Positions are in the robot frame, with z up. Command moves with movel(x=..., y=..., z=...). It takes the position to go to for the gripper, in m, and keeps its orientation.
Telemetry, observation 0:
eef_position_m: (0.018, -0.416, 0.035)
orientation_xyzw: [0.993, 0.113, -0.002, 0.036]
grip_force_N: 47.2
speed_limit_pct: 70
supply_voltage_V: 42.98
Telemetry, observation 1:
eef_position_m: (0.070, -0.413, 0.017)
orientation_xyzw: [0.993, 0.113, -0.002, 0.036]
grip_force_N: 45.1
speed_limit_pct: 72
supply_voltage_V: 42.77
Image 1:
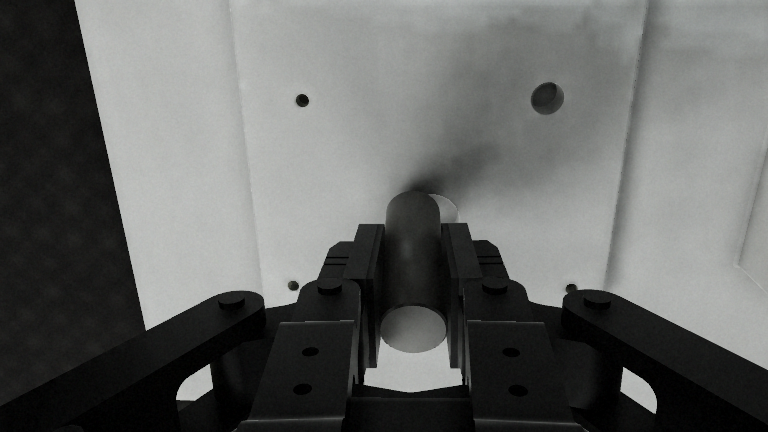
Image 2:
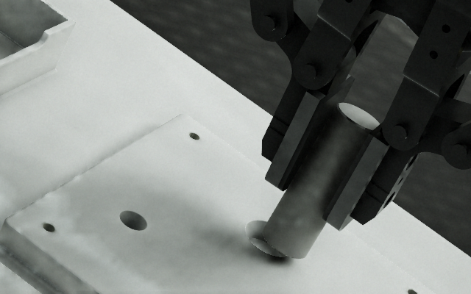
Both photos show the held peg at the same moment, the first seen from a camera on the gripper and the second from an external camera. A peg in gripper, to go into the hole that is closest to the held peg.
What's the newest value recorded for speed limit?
72%

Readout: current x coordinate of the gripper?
0.070 m

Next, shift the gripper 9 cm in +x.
movel(x=0.160, y=-0.413, z=0.017)
